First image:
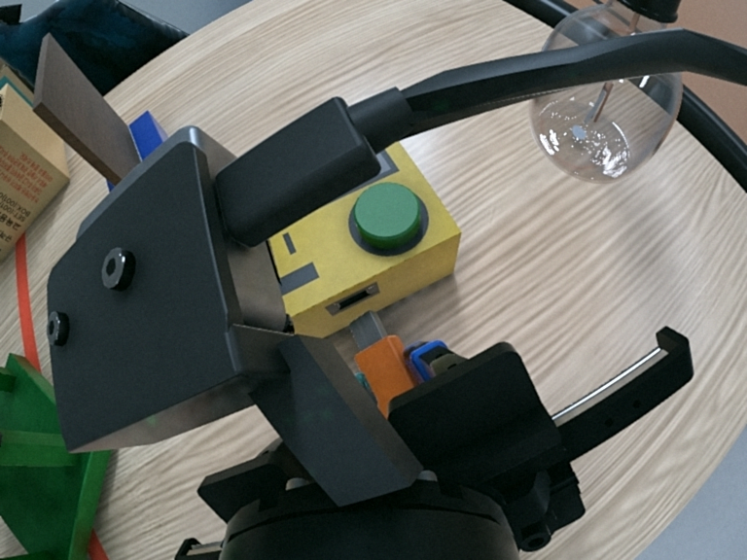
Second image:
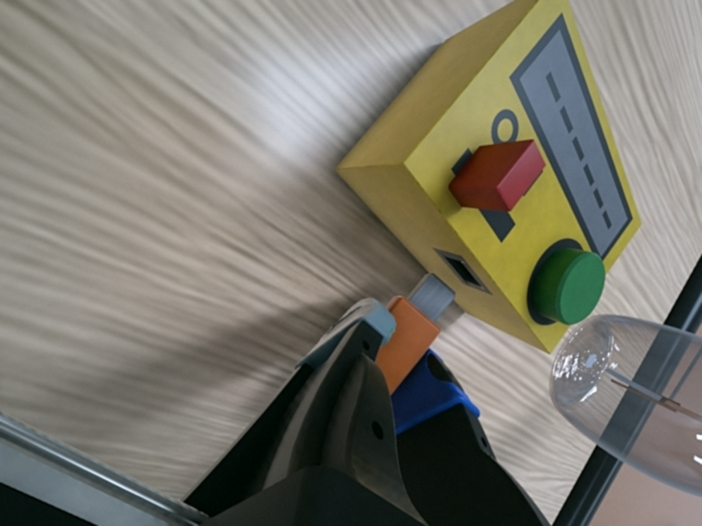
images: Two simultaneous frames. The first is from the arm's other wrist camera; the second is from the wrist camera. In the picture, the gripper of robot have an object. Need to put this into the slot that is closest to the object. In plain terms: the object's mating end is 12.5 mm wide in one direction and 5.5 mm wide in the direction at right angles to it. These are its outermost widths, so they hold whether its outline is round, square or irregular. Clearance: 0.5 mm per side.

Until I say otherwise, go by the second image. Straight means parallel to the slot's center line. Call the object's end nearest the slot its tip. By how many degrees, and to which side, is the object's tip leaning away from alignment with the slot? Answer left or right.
1.7 degrees, right

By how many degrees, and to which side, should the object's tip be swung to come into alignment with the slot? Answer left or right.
1.7 degrees, left

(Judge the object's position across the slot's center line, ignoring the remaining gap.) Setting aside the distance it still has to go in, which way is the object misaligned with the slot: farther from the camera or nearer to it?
Farther

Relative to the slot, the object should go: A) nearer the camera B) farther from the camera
A

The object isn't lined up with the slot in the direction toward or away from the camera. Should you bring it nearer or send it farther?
Nearer

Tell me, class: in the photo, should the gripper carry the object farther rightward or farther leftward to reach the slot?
It should carry it farther rightward.
